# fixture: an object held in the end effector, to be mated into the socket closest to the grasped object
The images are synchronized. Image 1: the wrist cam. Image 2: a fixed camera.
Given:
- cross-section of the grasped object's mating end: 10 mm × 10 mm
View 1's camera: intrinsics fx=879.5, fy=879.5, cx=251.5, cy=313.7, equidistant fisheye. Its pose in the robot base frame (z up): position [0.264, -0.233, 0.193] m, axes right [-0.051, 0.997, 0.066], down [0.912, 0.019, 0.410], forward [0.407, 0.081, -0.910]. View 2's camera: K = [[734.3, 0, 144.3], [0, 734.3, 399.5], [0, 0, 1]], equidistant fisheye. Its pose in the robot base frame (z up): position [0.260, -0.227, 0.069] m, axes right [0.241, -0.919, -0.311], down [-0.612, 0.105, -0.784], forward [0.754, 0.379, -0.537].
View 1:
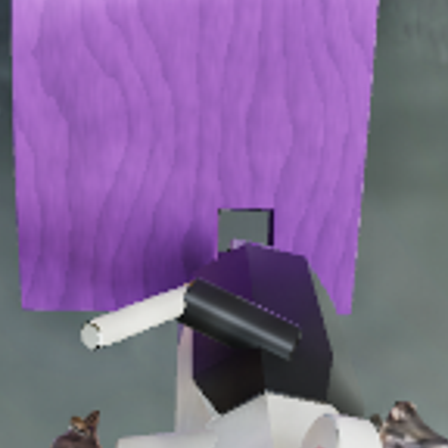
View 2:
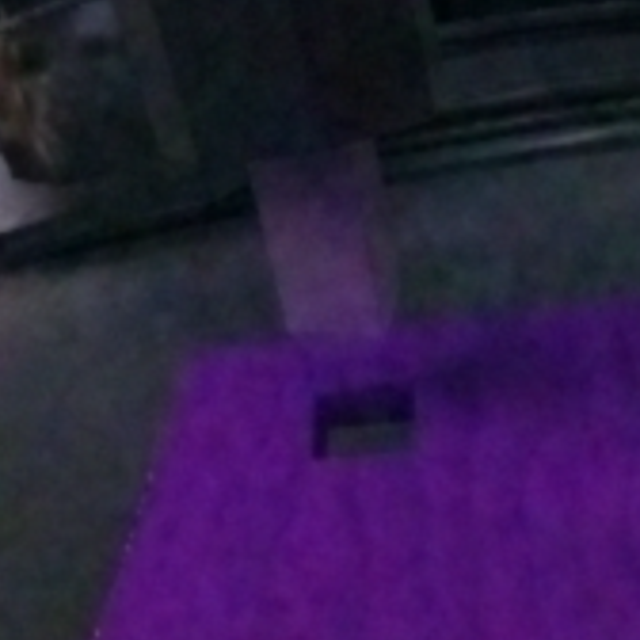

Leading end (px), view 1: x=248, y=258
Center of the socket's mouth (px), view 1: x=244, y=236
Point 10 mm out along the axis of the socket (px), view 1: x=247, y=252
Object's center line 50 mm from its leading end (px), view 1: x=266, y=393
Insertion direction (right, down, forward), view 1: [-0.07, -0.41, 0.91]
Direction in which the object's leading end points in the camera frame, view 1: [-0.06, -0.47, 0.88]
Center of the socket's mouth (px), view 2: x=366, y=416
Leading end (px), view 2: x=352, y=341
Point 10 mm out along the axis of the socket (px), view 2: x=353, y=342
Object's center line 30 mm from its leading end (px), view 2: x=290, y=59
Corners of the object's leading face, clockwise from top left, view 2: x=326, y=323, x=395, y=321, x=381, y=361, x=305, y=361
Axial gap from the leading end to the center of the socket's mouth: 9.2 mm
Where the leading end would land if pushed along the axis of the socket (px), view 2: x=364, y=408
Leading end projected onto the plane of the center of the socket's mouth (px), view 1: x=245, y=242

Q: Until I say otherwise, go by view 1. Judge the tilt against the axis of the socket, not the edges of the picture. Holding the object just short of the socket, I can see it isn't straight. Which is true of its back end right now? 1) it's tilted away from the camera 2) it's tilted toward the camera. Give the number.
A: 1

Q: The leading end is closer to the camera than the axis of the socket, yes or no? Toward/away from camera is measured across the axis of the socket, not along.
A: No

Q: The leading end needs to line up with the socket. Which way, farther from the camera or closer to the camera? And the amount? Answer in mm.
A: Closer, 1.5 mm

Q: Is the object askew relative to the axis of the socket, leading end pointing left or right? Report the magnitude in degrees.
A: Right, 1 deg

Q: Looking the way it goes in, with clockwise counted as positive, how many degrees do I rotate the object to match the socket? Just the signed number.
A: -12
